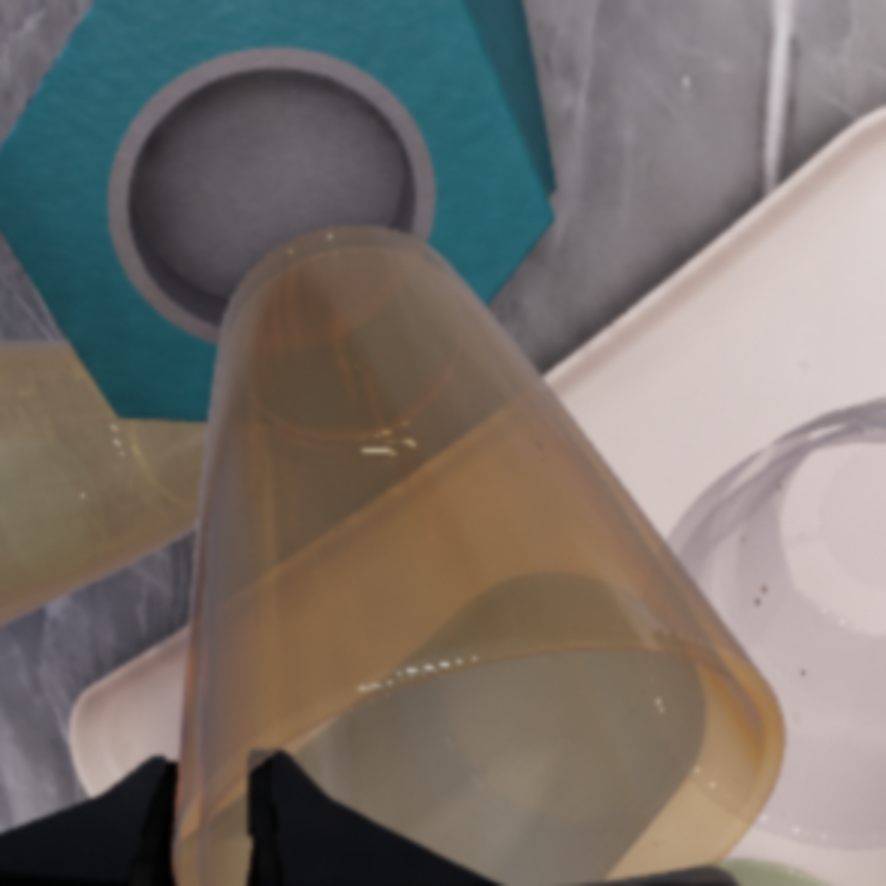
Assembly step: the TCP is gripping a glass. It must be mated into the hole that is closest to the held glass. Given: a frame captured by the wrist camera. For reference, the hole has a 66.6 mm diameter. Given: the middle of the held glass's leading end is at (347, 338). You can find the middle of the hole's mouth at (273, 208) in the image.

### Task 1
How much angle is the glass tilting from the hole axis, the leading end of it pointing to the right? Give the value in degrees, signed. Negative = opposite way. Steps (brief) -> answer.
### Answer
Leading end at (347, 338)
50 mm back along its center line: (384, 465)
If it were straight, that would be at (380, 460)
The difference has a component of 3.1 px to the right
At about 5.17 px/mm, that's 3.1 / 5.17 = 0.6 mm
Its rear end leans asin(0.6 / 50) = 1° that way, so its leading end points to the left
Answer: -1
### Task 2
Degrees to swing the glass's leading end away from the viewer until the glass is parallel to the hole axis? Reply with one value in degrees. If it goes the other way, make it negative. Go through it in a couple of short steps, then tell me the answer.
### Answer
If it were straight, the glass would be seen about 30° from end-on
It's seen about 31° from end-on
Its rear end leans 31 - 30 = 1° away from the viewer, so its leading end points toward the viewer
Answer: 1
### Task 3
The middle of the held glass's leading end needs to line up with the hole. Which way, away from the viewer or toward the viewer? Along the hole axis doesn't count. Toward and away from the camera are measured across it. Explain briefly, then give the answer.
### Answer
Leading end at (347, 338), hole at (273, 208)
Gap along the axis ≈ 10.8 mm
Pushed straight in, it lands at (341, 317)
Its miss has a component of 121.6 px away from the viewer
Scale that way ≈ 3.82 px/mm
Offset = 121.6 / 3.82 = 31.8 mm
Answer: Toward
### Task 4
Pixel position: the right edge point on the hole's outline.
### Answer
(413, 175)
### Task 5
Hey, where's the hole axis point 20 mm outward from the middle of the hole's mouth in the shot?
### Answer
(279, 243)
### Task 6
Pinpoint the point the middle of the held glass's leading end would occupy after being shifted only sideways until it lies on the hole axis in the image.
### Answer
(276, 226)
